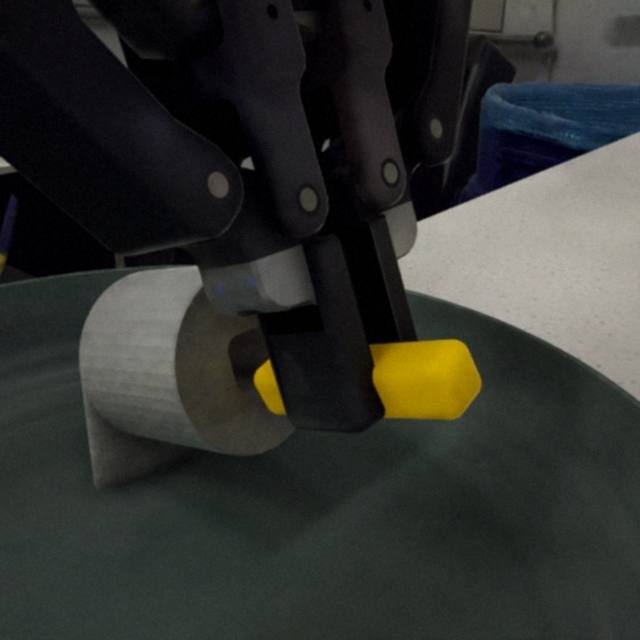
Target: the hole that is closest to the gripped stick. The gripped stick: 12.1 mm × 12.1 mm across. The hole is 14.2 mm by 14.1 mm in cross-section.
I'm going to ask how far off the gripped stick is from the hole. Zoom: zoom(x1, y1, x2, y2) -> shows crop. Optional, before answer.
zoom(120, 230, 390, 500)
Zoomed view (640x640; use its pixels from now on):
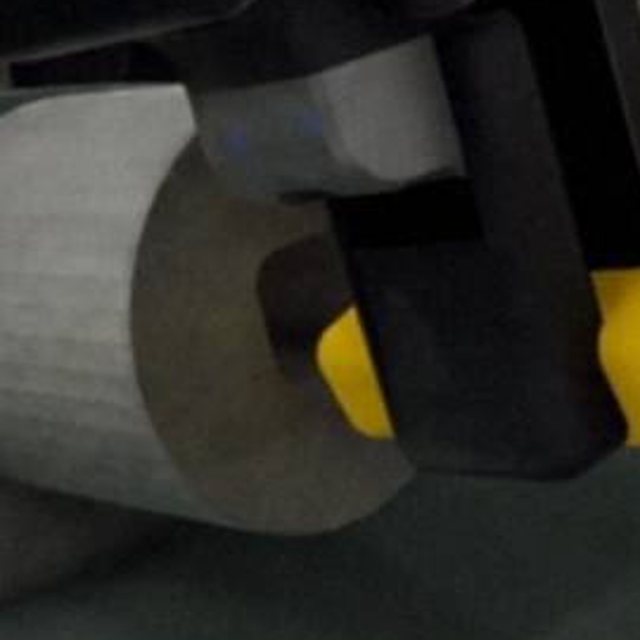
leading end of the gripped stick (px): [362, 360]
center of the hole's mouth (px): [318, 305]
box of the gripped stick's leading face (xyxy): [298, 280, 422, 443]
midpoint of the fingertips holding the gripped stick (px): [566, 423]
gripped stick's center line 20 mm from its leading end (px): [508, 358]
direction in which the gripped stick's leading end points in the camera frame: [-0.69, 0.07, 0.72]
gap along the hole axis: 7.6 mm
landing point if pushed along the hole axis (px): [311, 356]
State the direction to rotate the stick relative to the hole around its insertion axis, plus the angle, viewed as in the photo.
clockwise, 14°
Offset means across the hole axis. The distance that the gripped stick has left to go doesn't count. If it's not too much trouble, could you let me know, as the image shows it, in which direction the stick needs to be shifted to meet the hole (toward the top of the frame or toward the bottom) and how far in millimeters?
Toward the top of the frame, 5.1 mm
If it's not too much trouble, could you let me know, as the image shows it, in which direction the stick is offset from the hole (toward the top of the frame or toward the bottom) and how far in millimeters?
Toward the bottom of the frame, 5.1 mm
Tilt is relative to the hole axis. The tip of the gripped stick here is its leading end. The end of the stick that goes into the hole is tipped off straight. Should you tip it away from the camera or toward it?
toward
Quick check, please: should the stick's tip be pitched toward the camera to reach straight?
Yes
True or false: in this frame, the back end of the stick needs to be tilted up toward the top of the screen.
False
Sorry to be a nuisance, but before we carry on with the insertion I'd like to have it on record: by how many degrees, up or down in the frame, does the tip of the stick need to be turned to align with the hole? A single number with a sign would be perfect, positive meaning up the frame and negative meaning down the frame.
+4°
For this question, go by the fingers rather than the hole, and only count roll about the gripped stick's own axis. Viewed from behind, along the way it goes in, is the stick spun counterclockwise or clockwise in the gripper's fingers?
counterclockwise
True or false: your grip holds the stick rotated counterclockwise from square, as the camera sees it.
True
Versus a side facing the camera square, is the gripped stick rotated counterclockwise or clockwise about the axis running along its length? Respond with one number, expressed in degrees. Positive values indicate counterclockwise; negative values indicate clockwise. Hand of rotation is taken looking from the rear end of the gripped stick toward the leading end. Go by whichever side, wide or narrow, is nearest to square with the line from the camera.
35
